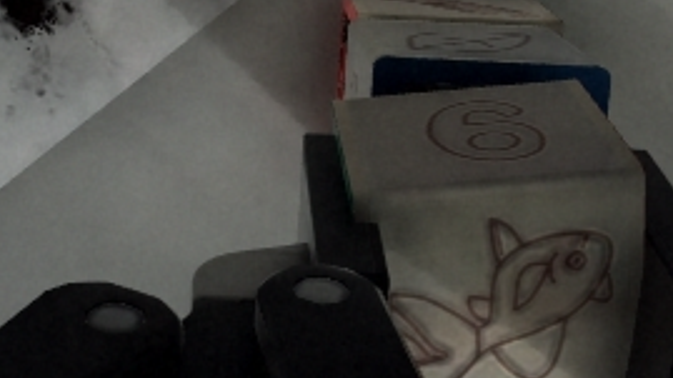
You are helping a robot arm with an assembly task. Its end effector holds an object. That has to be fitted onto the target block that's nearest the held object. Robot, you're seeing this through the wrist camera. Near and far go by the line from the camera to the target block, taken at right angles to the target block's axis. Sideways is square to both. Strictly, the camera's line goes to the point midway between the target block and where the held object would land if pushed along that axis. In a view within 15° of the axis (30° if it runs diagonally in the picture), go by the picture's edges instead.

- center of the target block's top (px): (483, 174)
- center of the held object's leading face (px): (456, 198)
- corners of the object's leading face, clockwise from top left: (330, 97), (576, 76), (577, 294), (344, 313)
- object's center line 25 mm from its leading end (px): (494, 290)
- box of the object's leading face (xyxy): [330, 76, 577, 313]
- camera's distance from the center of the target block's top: 18.1 cm
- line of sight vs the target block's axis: 19 degrees
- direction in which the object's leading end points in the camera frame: [0.01, -0.33, 0.94]
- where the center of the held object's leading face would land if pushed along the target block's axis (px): (454, 194)
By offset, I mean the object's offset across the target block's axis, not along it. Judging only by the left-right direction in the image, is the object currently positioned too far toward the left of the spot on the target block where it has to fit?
Yes
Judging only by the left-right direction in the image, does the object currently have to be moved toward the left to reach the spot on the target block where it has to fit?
No
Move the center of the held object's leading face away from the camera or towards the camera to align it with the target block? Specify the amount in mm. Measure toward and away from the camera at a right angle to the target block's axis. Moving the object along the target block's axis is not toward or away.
towards, 0.3 mm
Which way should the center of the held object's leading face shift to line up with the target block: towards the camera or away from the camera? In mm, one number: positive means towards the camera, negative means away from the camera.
0.3
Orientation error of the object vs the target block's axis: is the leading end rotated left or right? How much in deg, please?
right, 3 degrees
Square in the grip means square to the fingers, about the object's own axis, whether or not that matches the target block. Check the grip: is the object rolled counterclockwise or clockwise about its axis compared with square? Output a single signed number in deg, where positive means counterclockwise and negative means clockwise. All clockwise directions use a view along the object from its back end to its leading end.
8
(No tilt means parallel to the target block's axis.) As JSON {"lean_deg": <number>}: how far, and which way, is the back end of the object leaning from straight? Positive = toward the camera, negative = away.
{"lean_deg": -6}
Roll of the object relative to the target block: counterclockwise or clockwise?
counterclockwise
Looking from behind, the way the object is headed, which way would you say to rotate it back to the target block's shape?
Clockwise.
